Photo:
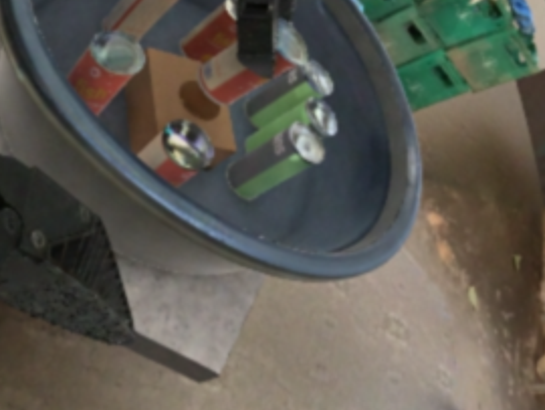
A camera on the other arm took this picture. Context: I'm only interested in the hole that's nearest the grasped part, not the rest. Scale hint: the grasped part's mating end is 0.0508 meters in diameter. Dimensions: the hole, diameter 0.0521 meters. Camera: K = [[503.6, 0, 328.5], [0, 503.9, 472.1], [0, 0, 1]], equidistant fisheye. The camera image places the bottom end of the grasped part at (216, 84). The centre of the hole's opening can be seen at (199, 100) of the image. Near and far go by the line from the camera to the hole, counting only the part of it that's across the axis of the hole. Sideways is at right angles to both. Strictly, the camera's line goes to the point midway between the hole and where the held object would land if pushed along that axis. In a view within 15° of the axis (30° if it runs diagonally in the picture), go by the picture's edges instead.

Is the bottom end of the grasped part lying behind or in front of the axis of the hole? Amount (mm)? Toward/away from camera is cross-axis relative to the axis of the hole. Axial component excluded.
Unclear from this view: somewhere between 14.0 mm in front and 0.0 mm. A closer look or another angle would help.
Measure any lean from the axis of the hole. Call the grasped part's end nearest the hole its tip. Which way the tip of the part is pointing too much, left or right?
It points too much to the left.
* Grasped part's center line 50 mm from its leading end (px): (256, 59)
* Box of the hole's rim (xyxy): [178, 80, 220, 120]
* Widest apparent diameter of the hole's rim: 48 px
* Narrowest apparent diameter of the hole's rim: 31 px
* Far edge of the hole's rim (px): (211, 90)
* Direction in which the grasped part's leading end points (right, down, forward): [-0.82, 0.03, 0.57]
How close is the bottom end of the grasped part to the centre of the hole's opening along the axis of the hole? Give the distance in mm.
Can't tell exactly from this far: probably 22 to 79 mm. A closer look would settle it.
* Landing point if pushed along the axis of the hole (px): (193, 102)
